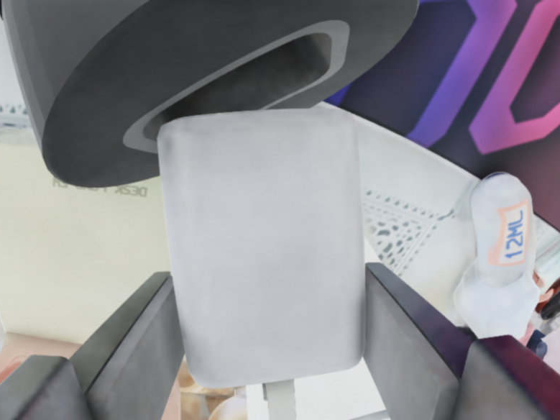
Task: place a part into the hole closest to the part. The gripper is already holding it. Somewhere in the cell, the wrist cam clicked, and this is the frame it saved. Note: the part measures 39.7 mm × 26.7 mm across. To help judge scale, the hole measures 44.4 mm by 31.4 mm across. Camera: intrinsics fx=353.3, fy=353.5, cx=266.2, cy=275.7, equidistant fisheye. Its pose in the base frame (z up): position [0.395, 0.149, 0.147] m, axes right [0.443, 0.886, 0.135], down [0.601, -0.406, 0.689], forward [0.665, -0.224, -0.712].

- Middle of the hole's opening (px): (243,95)
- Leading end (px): (254,120)
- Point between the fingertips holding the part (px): (269,303)
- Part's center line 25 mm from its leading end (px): (264,235)
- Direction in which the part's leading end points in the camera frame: [-0.08, -0.97, -0.24]
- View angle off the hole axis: 70.0°
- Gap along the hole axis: 7.6 mm
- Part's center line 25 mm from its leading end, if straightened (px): (306,224)
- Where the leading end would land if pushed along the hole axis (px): (239,92)
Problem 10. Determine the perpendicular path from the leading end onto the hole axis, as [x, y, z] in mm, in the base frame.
[1.9, 0.1, -2.7]
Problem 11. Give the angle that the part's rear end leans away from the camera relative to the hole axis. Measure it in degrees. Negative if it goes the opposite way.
3.2
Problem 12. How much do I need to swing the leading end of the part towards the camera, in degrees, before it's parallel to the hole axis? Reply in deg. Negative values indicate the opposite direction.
-3.2
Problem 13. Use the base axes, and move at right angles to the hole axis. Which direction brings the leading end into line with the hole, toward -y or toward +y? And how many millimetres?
+y, 0.1 mm
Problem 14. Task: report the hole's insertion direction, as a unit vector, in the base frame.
[-0.82, 0.00, -0.57]
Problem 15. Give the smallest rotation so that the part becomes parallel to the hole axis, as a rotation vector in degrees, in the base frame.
[-13, -2, 18]
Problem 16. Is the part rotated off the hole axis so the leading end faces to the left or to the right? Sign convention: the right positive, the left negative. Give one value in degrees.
21.7
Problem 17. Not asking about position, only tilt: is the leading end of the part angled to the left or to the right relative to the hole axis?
Right
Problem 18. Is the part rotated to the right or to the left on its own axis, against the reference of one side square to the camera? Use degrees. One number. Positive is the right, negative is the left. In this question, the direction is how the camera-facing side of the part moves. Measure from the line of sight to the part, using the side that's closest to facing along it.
6.4
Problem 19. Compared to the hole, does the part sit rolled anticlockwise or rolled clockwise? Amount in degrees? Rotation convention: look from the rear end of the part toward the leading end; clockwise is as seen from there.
Clockwise, 15.4°
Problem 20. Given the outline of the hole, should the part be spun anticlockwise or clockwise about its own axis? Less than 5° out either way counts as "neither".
Anticlockwise
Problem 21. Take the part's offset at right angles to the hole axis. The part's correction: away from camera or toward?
Away from the camera.
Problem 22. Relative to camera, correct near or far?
Far
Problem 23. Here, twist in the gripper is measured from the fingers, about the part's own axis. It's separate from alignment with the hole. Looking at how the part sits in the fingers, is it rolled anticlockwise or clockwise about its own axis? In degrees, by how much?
Clockwise, 7.3°
